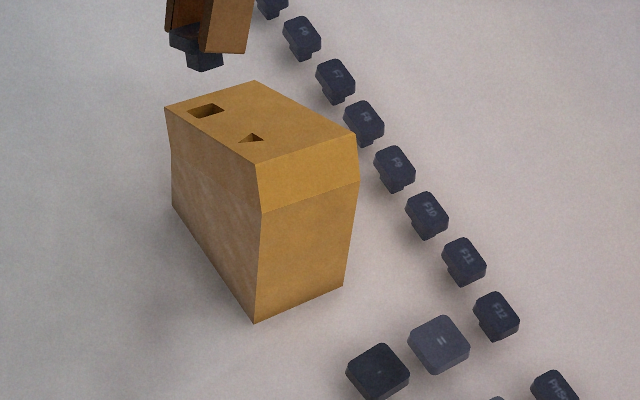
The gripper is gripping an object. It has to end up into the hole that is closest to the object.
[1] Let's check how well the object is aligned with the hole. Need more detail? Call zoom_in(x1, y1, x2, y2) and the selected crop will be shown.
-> zoom_in(160, 20, 270, 130)
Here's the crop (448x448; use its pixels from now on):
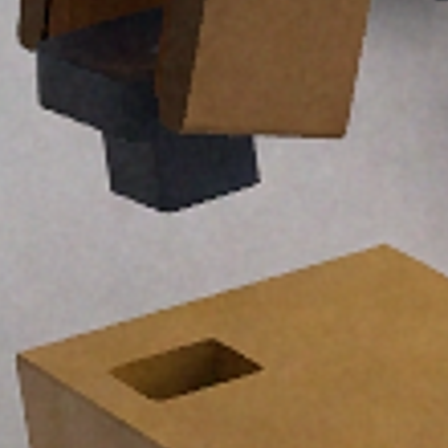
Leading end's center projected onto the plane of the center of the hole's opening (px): (217, 400)

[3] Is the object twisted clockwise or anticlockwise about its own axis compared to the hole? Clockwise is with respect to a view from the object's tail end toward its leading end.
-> Anticlockwise

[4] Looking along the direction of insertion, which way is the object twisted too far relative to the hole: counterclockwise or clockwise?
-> counterclockwise
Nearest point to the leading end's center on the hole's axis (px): (152, 158)

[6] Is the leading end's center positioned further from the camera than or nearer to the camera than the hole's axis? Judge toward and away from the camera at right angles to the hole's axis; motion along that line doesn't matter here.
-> Nearer

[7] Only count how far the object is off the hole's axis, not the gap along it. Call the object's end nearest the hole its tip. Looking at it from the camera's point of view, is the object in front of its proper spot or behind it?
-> front

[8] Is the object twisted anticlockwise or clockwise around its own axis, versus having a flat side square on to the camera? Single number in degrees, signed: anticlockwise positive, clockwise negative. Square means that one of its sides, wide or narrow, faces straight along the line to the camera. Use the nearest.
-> +30
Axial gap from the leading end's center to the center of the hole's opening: 17.3 mm
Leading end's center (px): (185, 186)
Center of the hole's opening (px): (184, 369)

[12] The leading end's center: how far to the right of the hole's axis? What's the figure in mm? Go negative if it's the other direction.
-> +2.1

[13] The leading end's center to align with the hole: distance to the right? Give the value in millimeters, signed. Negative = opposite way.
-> -2.1
